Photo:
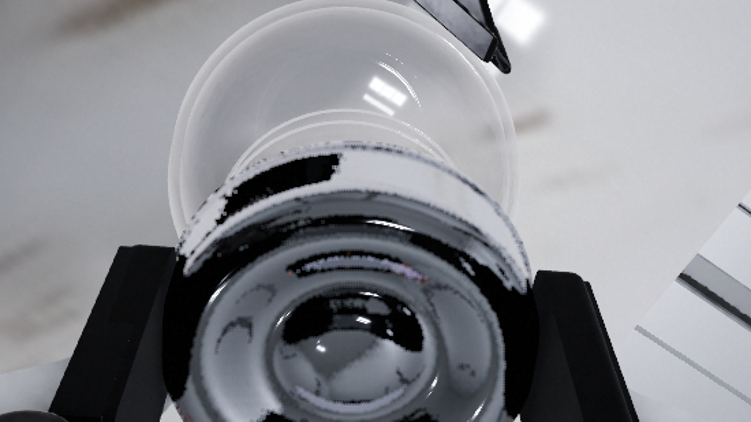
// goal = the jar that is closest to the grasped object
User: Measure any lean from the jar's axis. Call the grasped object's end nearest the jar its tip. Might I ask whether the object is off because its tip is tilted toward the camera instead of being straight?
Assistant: Yes
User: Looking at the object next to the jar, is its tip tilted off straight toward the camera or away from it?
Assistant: Its tip is tilted off toward the camera.
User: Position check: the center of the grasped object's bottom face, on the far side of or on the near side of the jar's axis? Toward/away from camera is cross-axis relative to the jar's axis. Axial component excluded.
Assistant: Near side
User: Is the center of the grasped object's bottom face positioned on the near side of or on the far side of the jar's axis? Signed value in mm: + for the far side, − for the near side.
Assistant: -7.8
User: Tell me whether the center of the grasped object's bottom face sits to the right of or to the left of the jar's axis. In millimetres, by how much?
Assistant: Right, 1.0 mm
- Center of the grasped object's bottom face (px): (351, 303)
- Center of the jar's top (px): (345, 262)
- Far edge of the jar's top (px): (345, 380)
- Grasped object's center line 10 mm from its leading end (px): (351, 344)
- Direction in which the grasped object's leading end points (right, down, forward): [-0.05, -0.45, 0.89]
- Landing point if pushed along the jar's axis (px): (351, 221)
